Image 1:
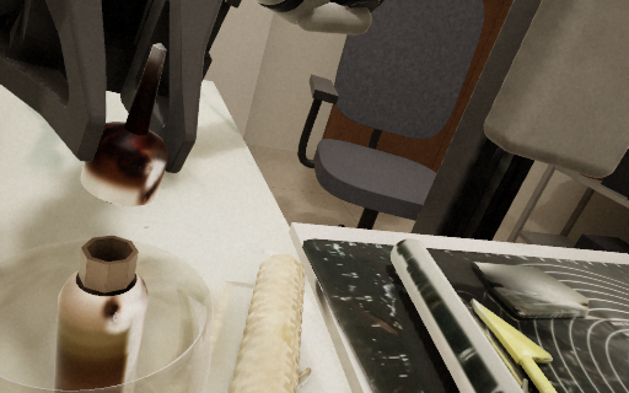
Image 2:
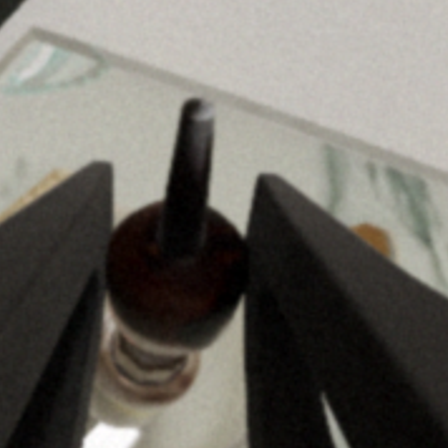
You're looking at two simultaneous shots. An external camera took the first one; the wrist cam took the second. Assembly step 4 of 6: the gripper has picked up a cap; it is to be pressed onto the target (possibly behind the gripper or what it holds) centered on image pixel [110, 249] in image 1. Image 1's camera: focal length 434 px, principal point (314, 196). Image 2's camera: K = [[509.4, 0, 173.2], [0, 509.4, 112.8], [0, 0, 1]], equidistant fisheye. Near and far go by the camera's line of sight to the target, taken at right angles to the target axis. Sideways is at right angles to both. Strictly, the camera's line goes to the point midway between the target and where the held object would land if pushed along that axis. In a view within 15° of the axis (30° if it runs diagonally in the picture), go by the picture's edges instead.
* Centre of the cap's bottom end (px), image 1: (119, 188)
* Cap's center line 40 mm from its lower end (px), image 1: (157, 56)
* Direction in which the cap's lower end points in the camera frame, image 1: [-0.41, 0.83, 0.38]
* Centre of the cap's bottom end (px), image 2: (171, 300)
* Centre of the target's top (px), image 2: (156, 335)
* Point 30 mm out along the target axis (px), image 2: (184, 279)
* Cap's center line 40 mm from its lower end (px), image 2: (196, 124)
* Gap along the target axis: 21 mm
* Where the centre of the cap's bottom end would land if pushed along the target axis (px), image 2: (154, 335)
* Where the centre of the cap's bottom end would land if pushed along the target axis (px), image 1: (111, 249)
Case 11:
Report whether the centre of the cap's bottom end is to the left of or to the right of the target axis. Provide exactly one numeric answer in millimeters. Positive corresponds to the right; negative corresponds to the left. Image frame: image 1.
0
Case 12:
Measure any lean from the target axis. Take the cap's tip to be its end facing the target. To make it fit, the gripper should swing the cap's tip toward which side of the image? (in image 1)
Right
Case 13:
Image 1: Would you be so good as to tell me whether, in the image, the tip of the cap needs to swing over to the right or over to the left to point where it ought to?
It needs to swing 6.9° over to the right.
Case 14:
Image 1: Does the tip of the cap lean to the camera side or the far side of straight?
It leans to the far side, by 3.2°.
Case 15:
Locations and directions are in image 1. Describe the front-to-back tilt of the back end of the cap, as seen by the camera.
Leaning toward the camera
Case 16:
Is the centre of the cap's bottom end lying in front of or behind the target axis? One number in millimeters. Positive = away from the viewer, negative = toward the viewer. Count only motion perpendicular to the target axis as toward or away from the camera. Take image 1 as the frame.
0
